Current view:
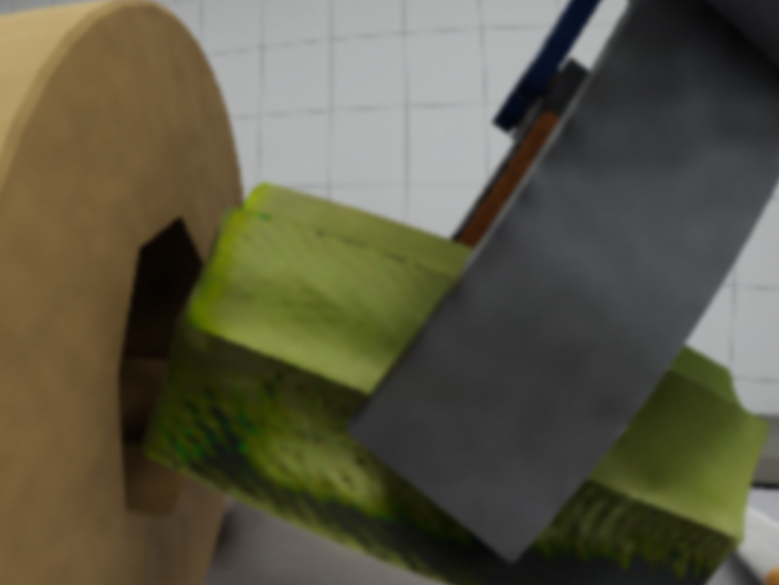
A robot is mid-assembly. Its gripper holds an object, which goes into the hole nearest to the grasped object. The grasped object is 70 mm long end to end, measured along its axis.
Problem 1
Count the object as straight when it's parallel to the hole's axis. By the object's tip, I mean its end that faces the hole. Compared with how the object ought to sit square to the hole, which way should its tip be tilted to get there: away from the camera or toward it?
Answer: Away from the camera

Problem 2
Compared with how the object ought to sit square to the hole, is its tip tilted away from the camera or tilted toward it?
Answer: Toward it

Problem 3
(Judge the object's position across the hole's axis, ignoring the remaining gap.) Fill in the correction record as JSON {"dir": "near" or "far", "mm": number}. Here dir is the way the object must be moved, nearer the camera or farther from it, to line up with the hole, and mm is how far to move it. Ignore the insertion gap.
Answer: {"dir": "far", "mm": 5.7}

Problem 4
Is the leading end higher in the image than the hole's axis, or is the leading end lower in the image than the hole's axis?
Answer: Higher

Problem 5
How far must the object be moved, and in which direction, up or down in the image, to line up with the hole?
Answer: 6.7 mm down

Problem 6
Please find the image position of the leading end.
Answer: [205, 325]

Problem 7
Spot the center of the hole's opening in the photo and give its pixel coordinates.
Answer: [173, 373]

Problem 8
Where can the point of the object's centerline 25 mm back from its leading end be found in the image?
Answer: [389, 396]

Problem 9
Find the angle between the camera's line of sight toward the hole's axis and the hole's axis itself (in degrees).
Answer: 72.3

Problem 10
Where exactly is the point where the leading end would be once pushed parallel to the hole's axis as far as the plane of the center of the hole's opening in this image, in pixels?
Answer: [163, 322]
